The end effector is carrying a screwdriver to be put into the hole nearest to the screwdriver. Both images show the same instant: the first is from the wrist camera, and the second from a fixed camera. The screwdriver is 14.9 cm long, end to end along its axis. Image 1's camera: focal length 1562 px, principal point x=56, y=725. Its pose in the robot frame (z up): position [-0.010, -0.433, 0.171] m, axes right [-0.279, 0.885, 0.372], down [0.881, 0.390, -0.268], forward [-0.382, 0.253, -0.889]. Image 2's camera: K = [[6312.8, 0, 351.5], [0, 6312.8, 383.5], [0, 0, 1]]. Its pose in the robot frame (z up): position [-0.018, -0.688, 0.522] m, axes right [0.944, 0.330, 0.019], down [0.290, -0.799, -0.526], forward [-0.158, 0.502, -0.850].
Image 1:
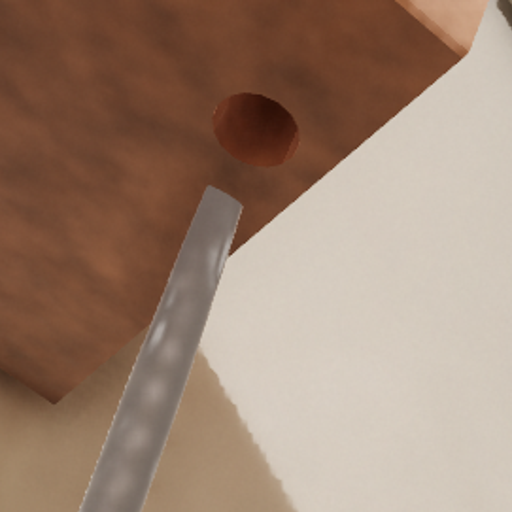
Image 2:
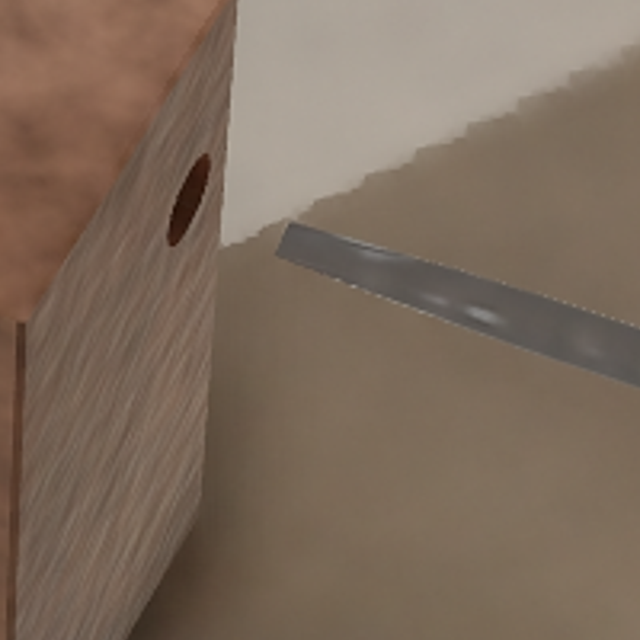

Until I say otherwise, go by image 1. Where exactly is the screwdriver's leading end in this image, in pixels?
x=225, y=196
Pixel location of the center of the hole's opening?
x=255, y=130
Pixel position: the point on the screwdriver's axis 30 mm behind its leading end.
x=133, y=446
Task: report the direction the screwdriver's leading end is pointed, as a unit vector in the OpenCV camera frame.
[0.31, -0.87, 0.39]
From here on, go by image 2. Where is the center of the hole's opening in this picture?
x=188, y=200
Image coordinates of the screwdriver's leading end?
x=282, y=238
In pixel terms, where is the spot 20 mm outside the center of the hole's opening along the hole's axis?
x=396, y=281
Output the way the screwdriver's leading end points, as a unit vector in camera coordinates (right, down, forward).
[-0.93, -0.32, 0.18]
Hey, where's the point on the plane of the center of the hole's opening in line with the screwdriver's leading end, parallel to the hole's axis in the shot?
x=188, y=201
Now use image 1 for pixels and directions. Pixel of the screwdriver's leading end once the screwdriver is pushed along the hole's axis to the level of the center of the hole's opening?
x=254, y=130
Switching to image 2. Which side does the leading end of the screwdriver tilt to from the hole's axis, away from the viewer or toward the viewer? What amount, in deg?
Toward, 1°
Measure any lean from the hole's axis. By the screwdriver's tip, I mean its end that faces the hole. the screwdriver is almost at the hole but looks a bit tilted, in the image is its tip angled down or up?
its tip is angled down.
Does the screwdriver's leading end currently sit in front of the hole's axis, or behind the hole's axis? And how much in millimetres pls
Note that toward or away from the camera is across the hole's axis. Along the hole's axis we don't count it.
In front, 0.1 mm
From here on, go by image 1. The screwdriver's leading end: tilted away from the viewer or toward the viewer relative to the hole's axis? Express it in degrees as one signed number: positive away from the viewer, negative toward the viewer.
0
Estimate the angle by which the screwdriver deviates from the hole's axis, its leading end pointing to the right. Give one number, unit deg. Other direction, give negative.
-3
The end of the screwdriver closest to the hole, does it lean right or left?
It leans left.
